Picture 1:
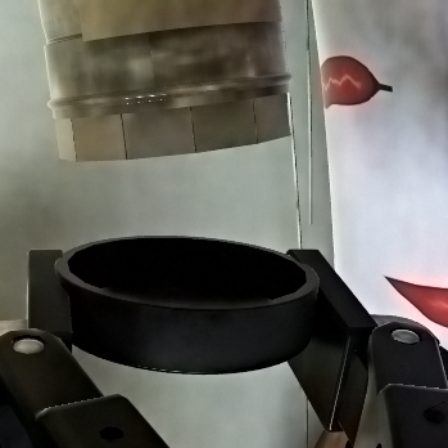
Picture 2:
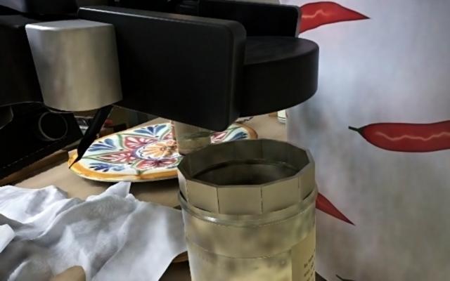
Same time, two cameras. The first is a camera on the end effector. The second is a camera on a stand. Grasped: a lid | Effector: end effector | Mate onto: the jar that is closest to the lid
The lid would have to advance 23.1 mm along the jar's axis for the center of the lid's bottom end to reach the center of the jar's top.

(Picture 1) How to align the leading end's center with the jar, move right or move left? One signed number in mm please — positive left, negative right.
-0.4

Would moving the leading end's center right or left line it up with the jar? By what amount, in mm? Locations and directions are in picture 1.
Right, 0.4 mm

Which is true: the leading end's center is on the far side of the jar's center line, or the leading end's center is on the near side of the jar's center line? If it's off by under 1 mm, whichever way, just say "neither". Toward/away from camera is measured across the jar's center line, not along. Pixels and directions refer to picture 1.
Near side

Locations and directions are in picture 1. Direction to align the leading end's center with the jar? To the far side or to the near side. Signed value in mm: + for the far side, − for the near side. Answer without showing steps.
2.4

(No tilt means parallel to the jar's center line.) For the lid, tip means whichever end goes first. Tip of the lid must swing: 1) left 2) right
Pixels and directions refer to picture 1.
1

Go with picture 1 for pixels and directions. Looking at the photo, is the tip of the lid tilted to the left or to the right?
To the right.

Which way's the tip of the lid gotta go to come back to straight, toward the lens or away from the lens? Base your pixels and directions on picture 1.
Away

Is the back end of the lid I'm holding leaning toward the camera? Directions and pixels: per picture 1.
No.

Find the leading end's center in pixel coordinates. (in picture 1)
[187, 266]

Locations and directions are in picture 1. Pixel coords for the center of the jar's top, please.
[176, 143]

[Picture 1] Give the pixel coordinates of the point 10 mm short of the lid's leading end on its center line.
[183, 316]

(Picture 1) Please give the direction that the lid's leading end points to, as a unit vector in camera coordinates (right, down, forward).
[0.02, -0.98, -0.22]

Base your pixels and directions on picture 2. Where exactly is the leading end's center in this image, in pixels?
[231, 87]

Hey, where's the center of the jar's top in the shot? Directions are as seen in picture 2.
[244, 158]

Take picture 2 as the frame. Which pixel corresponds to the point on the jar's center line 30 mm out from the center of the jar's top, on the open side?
[238, 64]

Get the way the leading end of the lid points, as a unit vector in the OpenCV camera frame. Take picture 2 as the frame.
[0.08, 0.89, 0.44]

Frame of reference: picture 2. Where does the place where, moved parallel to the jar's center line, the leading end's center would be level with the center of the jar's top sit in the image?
[237, 158]

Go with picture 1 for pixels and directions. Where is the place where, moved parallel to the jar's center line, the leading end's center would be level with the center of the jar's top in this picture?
[174, 145]
